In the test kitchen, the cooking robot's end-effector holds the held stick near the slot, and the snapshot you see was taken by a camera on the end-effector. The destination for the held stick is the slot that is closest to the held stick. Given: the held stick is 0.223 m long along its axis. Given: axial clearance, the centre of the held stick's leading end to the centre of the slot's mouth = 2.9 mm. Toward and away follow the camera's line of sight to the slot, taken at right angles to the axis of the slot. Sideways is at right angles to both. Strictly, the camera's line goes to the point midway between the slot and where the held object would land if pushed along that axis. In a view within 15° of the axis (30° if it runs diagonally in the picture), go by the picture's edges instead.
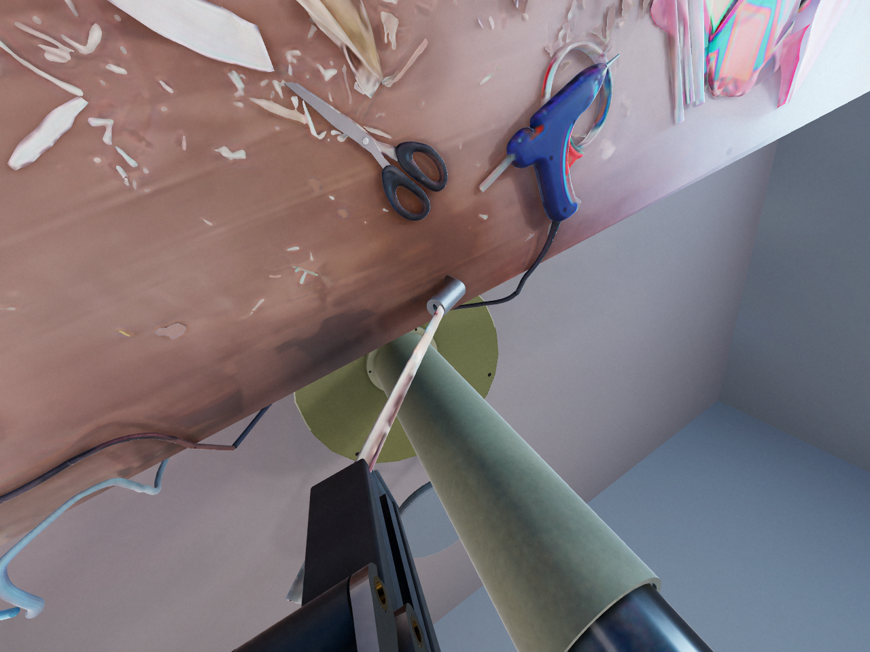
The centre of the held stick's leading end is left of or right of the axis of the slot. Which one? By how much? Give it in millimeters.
4.1 mm right
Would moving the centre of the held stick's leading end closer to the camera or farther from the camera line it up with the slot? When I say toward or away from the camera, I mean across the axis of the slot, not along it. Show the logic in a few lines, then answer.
Leading end at (441, 309), slot at (435, 308)
Gap along the axis ≈ 2.9 mm
Pushed straight in, it lands at (442, 307)
Its miss has a component of 5.9 px closer to the camera
Scale that way ≈ 0.76 px/mm
Offset = 5.9 / 0.76 = 7.8 mm
Answer: farther
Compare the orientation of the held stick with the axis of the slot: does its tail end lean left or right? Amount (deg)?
9° right
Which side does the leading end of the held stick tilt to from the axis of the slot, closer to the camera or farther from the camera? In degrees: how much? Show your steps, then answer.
If it were straight, the held stick would be seen about 44° from end-on
It's seen about 29° from end-on
Its tail end leans 44 - 29 = 15° closer to the camera, so its leading end points farther from the camera
Answer: 15° farther
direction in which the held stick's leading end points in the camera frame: [0.23, -0.48, 0.85]
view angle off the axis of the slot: 44°
